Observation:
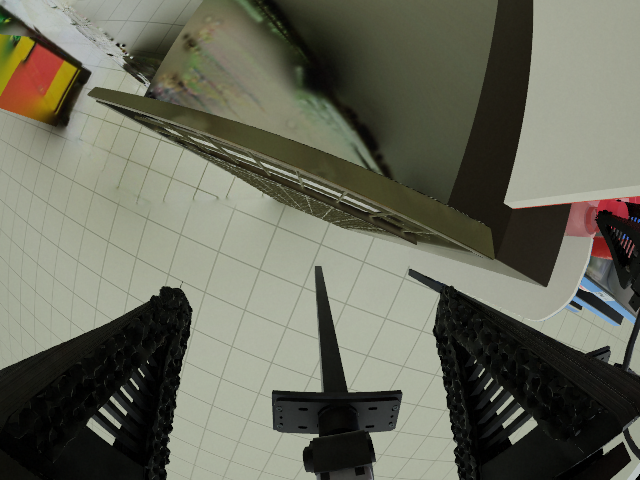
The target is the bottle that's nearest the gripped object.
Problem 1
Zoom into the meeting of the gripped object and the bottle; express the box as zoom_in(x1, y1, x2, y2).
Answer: zoom_in(540, 150, 640, 250)
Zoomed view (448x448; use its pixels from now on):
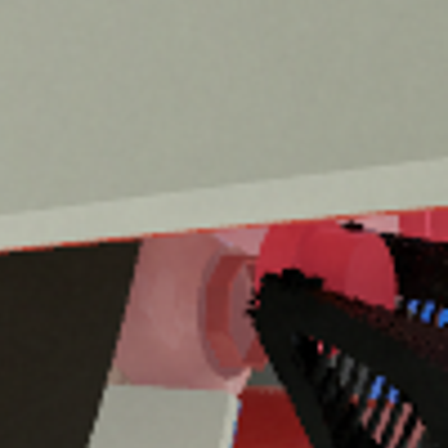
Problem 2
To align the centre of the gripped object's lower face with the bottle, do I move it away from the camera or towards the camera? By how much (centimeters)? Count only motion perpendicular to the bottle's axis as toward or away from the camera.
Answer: Hard to tell from this view: probably between 0.50 cm towards and 0.60 cm away. I'd look again from closer, or from another side.
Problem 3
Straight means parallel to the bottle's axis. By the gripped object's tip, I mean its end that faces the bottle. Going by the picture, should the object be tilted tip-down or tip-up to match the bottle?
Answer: tip-down
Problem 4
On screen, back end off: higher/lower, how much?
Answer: Lower, 4°
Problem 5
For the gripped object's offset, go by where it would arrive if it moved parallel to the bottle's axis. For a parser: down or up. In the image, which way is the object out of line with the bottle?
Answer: up
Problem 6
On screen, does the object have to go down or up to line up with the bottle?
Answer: Down
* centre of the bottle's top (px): (255, 312)
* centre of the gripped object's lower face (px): (292, 285)
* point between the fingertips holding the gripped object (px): (295, 272)
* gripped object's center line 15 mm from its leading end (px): (336, 289)
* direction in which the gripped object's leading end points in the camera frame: [0.04, -0.14, 0.99]
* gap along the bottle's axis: 1.45 cm
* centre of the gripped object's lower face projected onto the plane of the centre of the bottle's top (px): (250, 284)
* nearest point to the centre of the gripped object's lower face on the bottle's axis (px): (297, 313)
